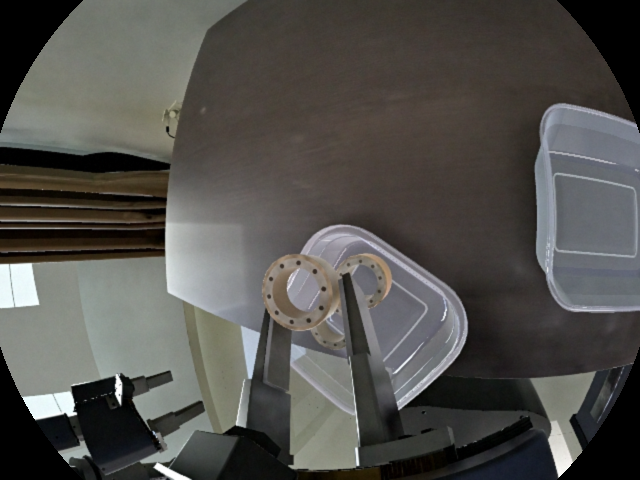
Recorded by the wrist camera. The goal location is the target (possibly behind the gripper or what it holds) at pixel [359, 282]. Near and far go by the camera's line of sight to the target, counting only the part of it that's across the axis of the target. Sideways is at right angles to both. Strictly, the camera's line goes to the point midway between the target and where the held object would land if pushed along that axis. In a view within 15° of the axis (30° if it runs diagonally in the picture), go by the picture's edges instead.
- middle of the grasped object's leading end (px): (307, 289)
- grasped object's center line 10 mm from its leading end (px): (300, 291)
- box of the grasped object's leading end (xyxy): [277, 254, 341, 322]
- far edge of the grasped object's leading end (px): (279, 301)
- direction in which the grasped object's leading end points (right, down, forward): [0.32, 0.09, 0.94]
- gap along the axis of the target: 44.8 mm
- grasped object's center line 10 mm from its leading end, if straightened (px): (298, 292)
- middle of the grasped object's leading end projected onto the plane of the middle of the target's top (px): (338, 277)
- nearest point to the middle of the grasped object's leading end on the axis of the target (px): (333, 297)
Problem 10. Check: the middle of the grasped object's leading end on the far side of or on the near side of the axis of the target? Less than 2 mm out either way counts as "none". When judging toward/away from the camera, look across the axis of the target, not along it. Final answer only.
far side
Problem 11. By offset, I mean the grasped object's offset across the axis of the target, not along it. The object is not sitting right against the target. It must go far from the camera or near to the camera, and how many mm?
Near to the camera, by 13.8 mm.
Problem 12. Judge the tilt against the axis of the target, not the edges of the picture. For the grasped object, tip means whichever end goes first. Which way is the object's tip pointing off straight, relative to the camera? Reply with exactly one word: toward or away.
away
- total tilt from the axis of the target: 11.7°
